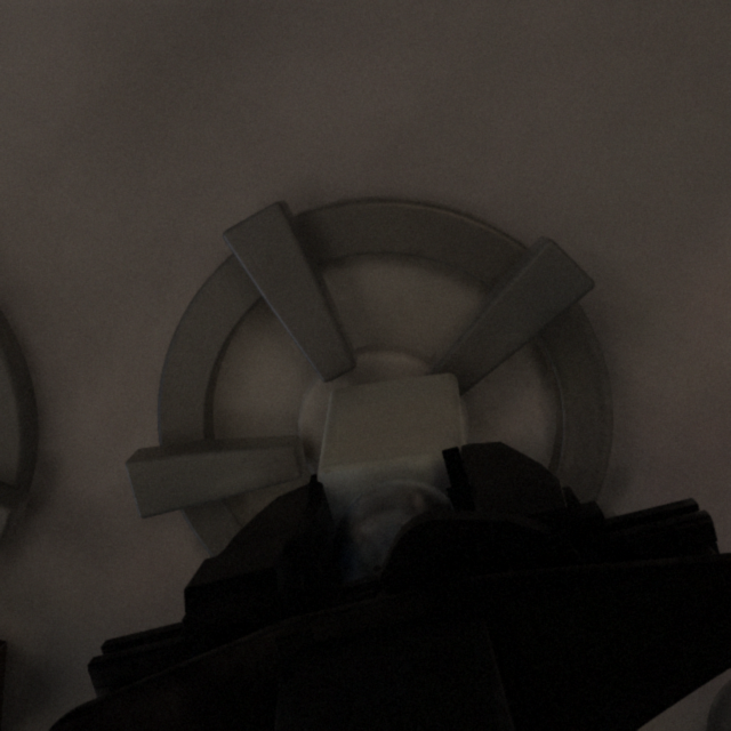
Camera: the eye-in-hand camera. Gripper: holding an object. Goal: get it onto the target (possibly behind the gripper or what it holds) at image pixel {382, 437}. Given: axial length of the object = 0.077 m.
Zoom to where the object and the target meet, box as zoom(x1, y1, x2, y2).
zoom(280, 270, 590, 580)
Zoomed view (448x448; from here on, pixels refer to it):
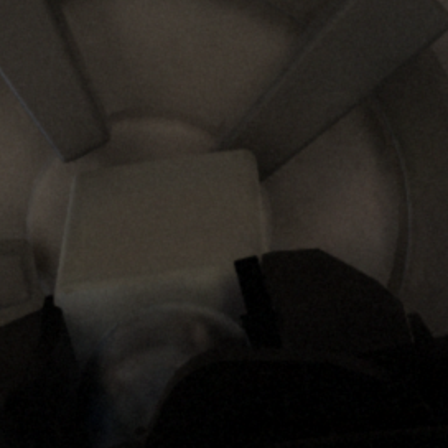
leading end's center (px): (175, 246)
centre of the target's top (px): (147, 242)
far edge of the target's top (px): (145, 328)
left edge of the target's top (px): (56, 239)
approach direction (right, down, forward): [0.04, -0.24, 0.97]
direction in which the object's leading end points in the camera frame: [0.05, -0.23, 0.97]
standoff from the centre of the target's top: 12.5 mm
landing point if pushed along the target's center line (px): (175, 225)

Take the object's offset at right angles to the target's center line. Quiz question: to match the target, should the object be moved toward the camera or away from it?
Away from it

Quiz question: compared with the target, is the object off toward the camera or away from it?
Toward it

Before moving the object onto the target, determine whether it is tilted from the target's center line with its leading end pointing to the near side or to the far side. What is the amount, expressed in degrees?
0°

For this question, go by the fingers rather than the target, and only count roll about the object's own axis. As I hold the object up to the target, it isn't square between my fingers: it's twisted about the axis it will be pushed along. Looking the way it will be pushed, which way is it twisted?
Clockwise

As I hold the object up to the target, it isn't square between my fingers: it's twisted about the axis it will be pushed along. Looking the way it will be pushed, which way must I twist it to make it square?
Counterclockwise
